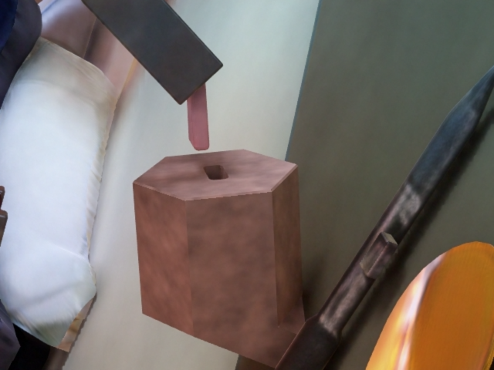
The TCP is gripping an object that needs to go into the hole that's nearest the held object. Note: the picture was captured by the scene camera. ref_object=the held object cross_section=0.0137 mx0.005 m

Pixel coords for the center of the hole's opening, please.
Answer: (215, 172)
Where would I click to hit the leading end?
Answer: (199, 146)
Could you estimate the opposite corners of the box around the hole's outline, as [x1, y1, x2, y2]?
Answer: [203, 165, 228, 179]
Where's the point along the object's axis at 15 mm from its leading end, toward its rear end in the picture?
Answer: (196, 99)
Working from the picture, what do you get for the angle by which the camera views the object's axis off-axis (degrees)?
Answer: 75°
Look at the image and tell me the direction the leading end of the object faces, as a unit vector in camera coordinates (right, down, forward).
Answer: [0.04, 0.96, 0.29]
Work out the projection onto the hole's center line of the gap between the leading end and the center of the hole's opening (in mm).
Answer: 5.6 mm
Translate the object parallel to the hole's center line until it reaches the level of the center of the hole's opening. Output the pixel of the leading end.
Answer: (200, 163)
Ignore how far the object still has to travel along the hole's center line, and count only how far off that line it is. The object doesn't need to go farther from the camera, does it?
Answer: No, it doesn't.
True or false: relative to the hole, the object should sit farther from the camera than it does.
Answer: False
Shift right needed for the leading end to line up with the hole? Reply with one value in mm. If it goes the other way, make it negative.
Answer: 4.6
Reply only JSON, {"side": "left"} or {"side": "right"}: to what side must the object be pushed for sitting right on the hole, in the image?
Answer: {"side": "right"}
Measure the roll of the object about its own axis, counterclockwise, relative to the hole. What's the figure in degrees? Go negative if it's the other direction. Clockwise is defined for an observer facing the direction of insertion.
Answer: 0
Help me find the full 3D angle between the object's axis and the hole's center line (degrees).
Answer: 1°
